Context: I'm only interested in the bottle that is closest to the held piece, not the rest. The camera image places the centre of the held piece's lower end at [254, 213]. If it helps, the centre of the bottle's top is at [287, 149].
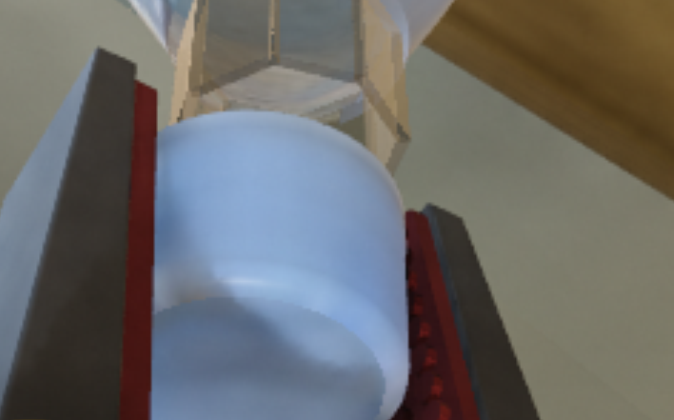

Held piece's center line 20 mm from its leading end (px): [246, 365]
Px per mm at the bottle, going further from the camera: 6.7
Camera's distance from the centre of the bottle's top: 15.2 cm
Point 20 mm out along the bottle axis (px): [284, 289]
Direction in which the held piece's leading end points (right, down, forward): [0.08, -0.63, 0.77]
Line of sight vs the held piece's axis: 46.7°
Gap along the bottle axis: 0.0060 m
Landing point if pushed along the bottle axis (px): [255, 174]
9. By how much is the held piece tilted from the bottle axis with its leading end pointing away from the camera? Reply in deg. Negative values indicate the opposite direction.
-1.0
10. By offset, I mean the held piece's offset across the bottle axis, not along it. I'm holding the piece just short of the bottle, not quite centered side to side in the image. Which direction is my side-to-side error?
Leftward.
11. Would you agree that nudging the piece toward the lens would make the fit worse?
No
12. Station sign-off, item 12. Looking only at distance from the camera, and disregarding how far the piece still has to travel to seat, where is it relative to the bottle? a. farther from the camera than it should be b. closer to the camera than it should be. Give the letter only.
a
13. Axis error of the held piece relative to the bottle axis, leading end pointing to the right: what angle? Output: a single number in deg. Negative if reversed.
0.1
